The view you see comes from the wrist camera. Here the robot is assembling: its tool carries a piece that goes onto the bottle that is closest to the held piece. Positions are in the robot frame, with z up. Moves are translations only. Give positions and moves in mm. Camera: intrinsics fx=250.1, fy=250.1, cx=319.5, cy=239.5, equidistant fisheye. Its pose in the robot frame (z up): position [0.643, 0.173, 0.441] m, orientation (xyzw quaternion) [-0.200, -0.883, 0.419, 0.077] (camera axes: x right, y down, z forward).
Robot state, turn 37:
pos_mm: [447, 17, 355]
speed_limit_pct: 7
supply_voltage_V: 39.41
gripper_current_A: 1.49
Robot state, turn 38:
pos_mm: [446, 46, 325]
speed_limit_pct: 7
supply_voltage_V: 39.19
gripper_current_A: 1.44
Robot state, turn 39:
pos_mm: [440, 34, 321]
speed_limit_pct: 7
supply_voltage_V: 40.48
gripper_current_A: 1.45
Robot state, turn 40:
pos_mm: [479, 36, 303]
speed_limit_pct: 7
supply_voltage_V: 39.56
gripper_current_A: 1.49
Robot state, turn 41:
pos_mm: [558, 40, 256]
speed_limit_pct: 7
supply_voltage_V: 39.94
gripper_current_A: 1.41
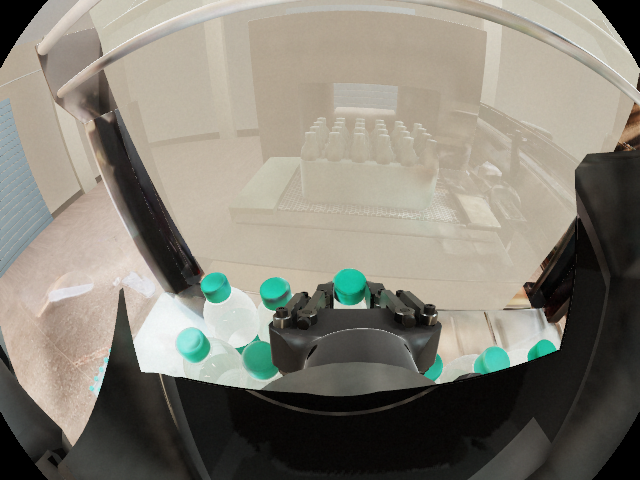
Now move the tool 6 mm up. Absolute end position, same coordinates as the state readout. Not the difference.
[558, 40, 262]
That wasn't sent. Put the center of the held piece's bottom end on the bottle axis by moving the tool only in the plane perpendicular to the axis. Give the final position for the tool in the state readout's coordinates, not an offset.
[559, 42, 256]
